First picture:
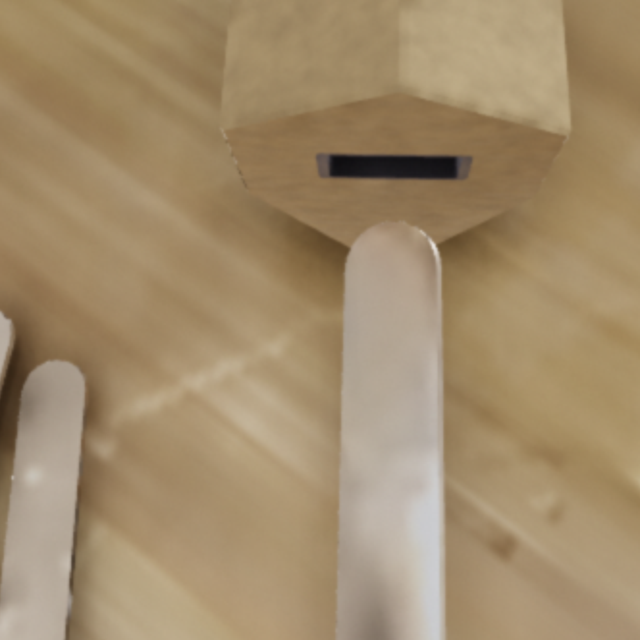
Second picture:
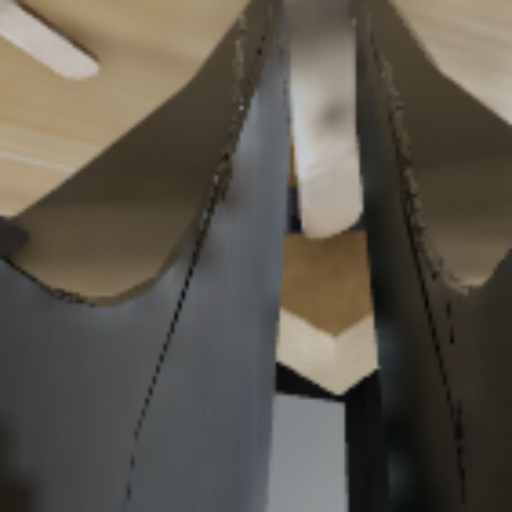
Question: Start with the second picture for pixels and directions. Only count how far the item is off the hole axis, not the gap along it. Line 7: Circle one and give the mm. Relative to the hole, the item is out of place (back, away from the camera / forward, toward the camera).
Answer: Forward, toward the camera, 7 mm
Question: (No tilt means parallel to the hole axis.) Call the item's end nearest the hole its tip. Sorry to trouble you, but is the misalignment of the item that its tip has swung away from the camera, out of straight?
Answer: No
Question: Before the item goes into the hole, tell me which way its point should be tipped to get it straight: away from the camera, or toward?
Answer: Away
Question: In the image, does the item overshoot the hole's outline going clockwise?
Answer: No.
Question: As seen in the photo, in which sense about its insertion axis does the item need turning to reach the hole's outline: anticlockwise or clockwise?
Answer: clockwise
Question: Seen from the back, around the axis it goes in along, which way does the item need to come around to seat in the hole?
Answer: Clockwise
